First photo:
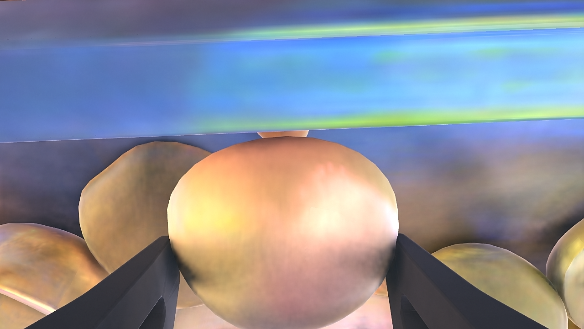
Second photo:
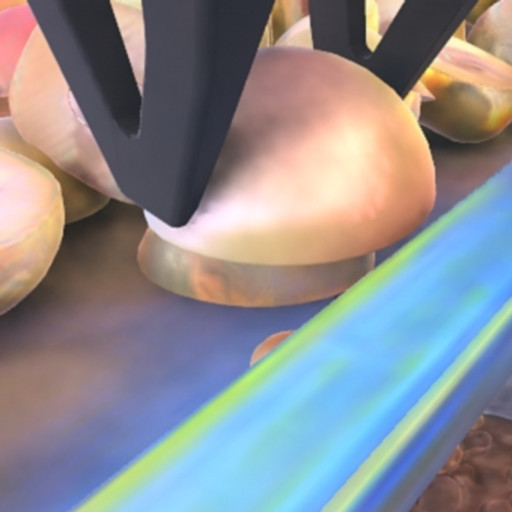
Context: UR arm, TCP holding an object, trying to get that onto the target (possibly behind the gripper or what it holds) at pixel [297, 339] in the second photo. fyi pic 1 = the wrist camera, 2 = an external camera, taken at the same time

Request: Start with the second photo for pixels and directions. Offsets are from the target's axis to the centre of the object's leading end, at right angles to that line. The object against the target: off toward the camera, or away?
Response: toward the camera
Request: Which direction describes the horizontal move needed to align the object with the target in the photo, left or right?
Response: Left
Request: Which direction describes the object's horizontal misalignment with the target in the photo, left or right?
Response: Right
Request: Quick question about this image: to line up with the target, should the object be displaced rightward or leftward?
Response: It should be displaced leftward.
